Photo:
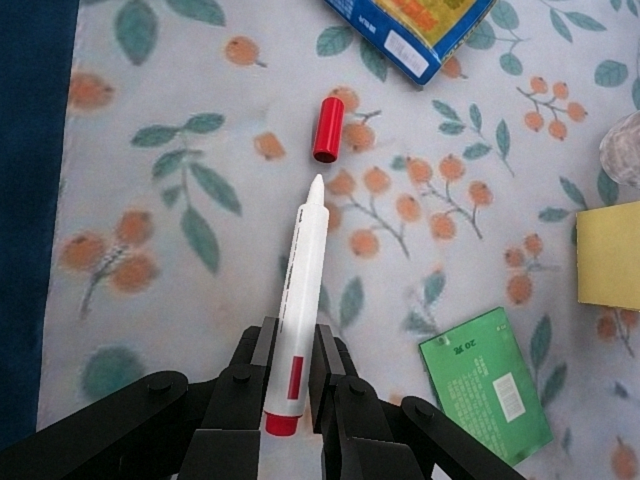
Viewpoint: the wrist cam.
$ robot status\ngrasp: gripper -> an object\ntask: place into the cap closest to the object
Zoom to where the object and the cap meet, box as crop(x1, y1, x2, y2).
crop(270, 130, 370, 230)
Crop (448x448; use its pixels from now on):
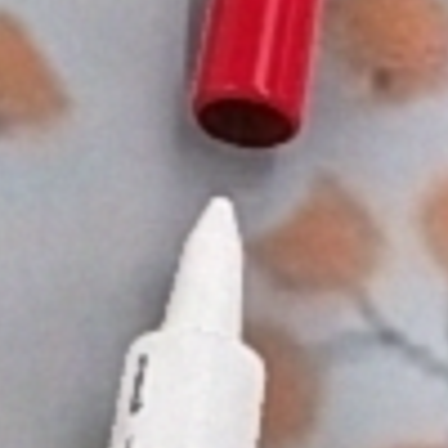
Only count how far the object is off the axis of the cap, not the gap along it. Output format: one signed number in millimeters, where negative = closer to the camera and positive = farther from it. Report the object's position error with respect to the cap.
-2.3
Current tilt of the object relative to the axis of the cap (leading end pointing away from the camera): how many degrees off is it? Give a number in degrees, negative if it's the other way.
+15
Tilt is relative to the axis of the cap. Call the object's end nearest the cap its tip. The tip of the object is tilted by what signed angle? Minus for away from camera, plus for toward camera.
-15°
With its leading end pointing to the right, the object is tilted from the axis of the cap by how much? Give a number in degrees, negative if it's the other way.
0
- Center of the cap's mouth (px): [245, 124]
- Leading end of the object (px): [220, 203]
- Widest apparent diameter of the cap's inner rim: 96 px
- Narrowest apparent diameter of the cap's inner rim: 47 px
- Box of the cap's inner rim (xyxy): [197, 98, 292, 147]
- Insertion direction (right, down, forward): [0.15, -0.98, 0.14]
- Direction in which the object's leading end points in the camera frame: [0.12, -0.91, 0.40]
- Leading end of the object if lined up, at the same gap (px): [231, 212]
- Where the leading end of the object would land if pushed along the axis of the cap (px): [235, 114]
